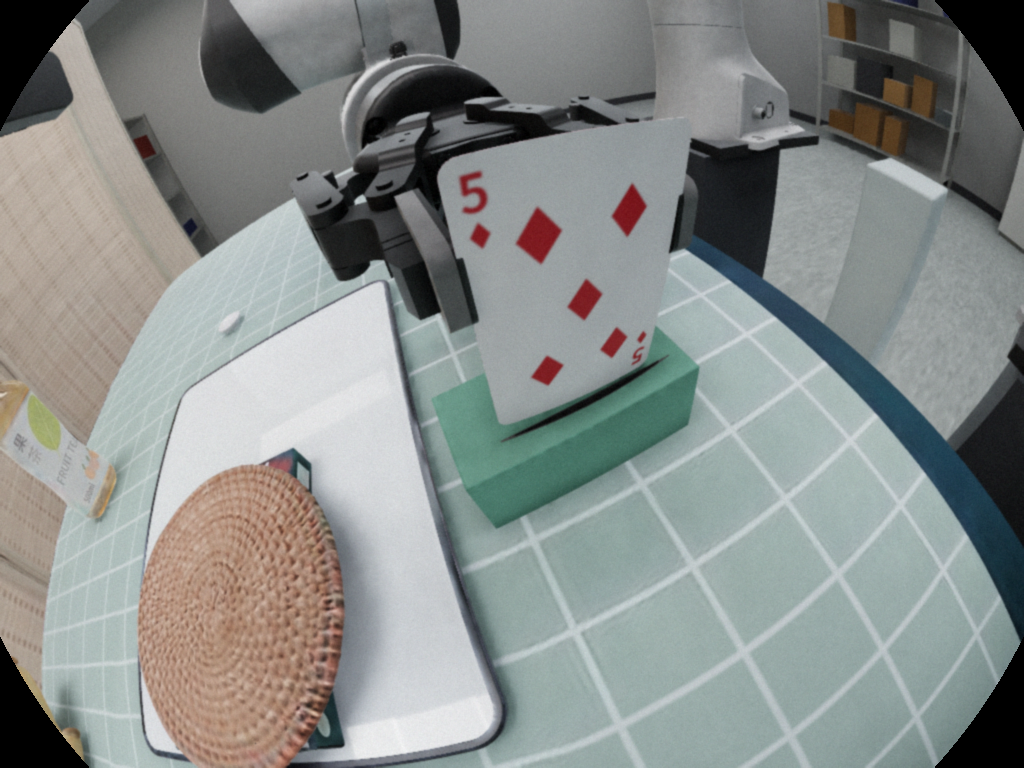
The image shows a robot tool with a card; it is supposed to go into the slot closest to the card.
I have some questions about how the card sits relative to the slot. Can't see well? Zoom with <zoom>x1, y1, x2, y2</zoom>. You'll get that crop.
<zoom>320, 30, 780, 490</zoom>
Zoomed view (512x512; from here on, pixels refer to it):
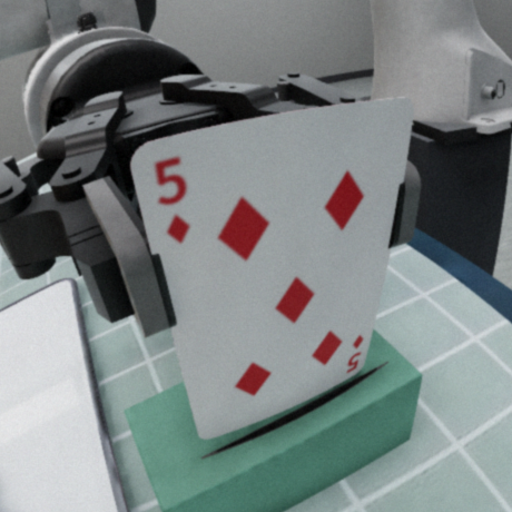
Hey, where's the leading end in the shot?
(287, 406)
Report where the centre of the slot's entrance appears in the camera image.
(303, 410)
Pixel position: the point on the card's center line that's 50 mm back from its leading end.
(294, 272)
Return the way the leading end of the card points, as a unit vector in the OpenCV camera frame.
[0.10, 0.57, 0.81]
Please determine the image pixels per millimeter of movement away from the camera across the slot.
2.7
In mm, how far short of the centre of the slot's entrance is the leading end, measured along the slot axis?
2 mm
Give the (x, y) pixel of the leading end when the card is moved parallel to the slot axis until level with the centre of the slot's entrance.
(288, 410)
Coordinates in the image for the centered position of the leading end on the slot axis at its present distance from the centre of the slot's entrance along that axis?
(302, 406)
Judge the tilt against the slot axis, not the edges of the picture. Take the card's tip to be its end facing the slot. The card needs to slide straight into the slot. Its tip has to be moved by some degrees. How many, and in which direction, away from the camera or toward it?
6 degrees, toward the camera.
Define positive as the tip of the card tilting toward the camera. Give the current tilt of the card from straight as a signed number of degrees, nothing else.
-6
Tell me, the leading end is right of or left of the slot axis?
left
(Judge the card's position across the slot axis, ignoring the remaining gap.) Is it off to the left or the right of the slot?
left
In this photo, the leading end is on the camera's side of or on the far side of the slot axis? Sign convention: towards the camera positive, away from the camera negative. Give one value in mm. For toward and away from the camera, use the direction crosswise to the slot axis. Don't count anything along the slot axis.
-1
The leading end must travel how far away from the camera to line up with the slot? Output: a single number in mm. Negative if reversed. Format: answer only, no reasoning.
-1
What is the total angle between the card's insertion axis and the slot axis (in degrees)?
9°
